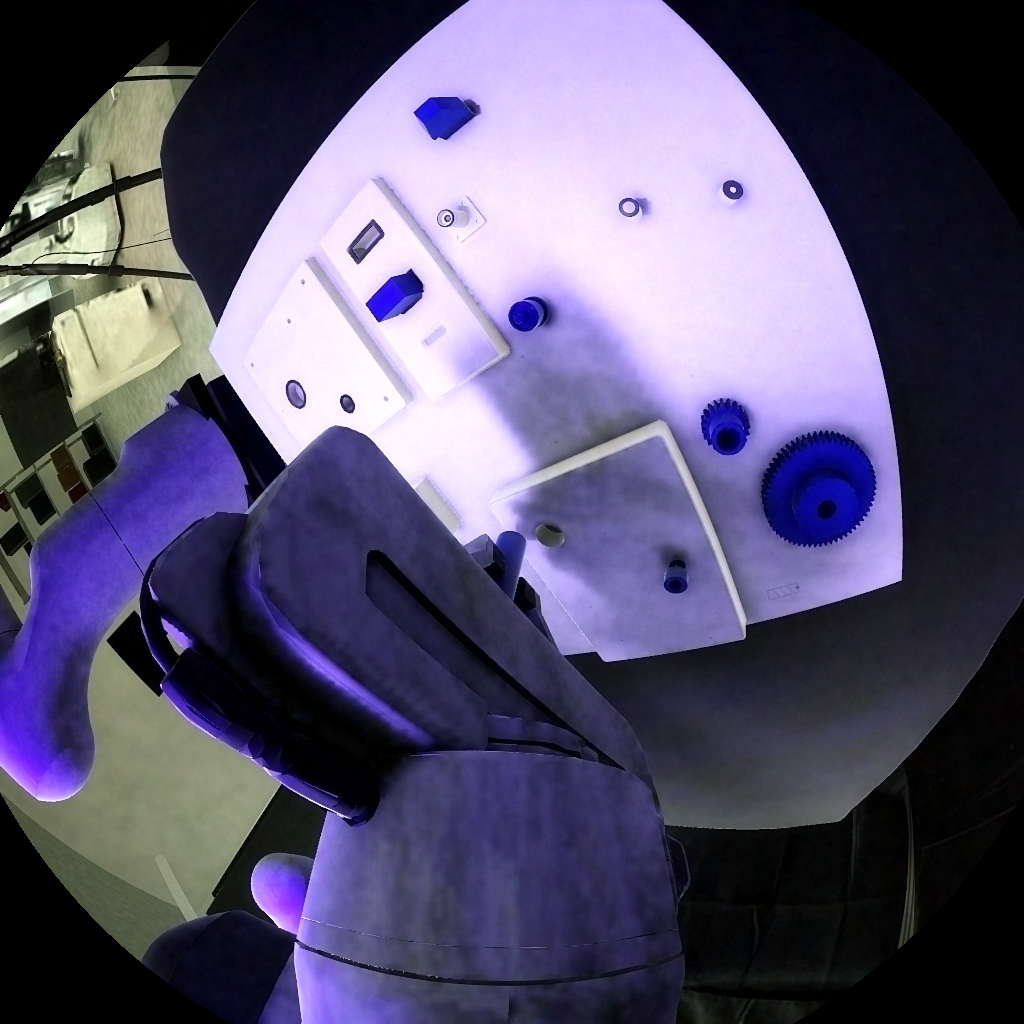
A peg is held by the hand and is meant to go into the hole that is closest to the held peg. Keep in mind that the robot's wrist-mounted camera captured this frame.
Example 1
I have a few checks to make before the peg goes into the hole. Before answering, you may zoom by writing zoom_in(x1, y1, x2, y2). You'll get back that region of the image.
zoom_in(470, 460, 620, 610)
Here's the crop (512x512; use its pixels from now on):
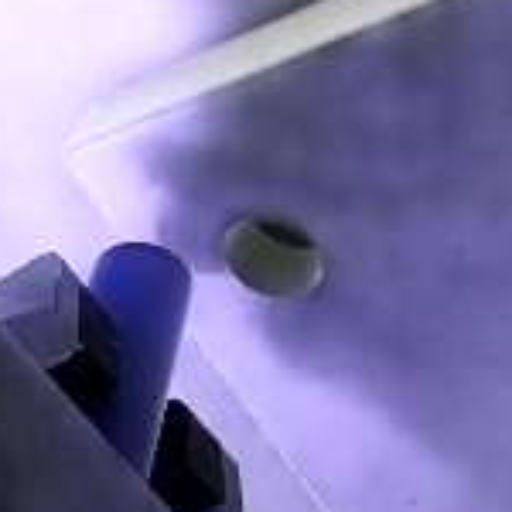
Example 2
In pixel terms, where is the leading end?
[142, 280]
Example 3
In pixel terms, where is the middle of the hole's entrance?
[272, 258]
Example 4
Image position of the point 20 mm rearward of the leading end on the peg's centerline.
[117, 366]
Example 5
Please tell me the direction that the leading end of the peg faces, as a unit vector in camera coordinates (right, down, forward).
[0.18, -0.56, 0.81]
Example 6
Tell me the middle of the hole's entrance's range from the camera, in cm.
22.6 cm
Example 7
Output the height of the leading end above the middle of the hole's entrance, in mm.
16.7
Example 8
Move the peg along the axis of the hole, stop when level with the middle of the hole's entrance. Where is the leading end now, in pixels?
[178, 217]
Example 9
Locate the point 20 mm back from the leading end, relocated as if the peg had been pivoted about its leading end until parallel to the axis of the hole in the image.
[94, 366]
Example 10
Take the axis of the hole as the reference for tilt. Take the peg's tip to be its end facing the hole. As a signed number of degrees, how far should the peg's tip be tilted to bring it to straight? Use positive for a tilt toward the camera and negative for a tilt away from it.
+6°
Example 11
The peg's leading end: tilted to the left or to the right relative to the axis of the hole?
Left
